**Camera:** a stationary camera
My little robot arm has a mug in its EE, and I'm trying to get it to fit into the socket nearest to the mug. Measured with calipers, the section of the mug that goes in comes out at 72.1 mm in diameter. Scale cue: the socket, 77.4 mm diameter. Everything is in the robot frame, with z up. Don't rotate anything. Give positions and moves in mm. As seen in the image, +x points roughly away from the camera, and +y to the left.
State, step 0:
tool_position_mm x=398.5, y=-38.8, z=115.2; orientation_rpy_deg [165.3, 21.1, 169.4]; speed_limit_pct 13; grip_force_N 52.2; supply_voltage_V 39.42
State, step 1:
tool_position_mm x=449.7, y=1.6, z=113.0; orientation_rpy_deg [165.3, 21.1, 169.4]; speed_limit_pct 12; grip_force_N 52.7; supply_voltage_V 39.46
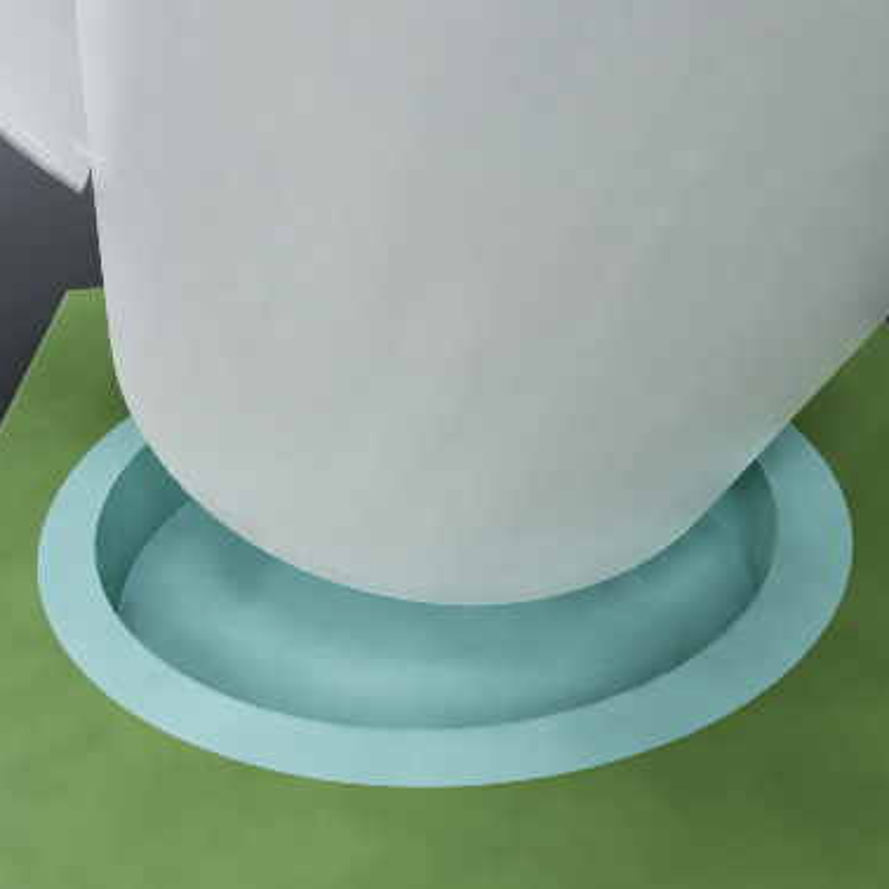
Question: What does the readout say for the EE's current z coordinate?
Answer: 113.0 mm
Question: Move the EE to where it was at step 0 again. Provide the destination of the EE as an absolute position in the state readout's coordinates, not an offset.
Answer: x=398.5, y=-38.8, z=115.2
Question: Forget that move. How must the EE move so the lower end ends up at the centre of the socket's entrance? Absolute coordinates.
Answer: x=443.0, y=3.0, z=97.5
